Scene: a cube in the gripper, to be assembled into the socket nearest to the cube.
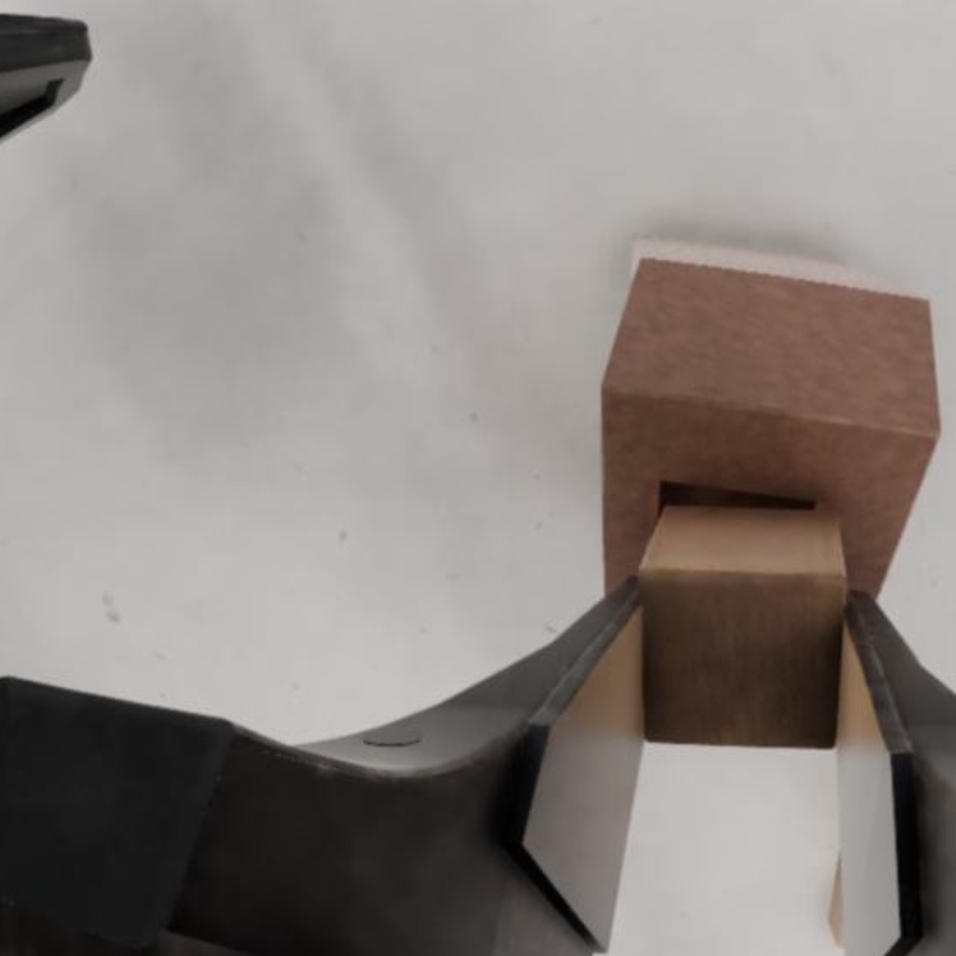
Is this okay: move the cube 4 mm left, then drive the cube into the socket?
Not yet. Tilt the cube's rear end 31 degrees away from the camera, pivoting on its leading end. Turn it 7 degrees clockwise, as seen from its rear end. Then make that move, and slide it straight in.
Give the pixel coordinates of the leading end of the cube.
(748, 586)
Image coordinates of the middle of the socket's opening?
(732, 547)
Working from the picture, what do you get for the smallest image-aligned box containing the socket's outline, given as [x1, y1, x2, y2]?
[645, 479, 832, 605]
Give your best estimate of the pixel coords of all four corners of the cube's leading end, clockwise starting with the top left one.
(664, 504), (837, 509), (828, 662), (666, 656)
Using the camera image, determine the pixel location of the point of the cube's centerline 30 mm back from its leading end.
(740, 664)
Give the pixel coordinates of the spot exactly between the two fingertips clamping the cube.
(746, 569)
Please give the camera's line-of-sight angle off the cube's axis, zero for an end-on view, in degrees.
23 degrees
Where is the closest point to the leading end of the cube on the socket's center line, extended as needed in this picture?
(727, 585)
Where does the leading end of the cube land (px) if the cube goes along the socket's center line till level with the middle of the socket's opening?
(752, 548)
